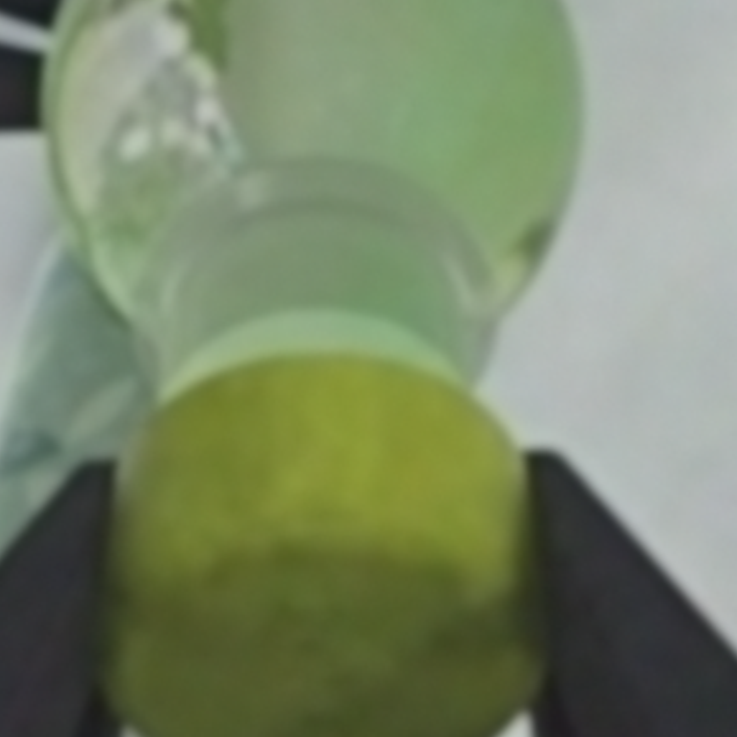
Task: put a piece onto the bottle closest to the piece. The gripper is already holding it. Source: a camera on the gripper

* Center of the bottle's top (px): (317, 444)
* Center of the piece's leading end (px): (322, 504)
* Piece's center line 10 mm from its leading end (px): (321, 627)
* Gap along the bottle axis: 8 mm
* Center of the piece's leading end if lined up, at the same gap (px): (318, 522)
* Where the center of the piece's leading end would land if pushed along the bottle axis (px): (321, 426)

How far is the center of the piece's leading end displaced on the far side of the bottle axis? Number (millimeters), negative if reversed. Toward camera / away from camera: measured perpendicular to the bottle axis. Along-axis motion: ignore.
-2

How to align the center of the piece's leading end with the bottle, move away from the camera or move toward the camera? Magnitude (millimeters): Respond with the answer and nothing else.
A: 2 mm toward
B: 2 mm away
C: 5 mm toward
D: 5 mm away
B

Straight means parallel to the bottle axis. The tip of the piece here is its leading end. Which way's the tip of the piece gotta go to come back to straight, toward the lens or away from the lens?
Away

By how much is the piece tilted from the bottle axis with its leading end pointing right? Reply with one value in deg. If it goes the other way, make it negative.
1
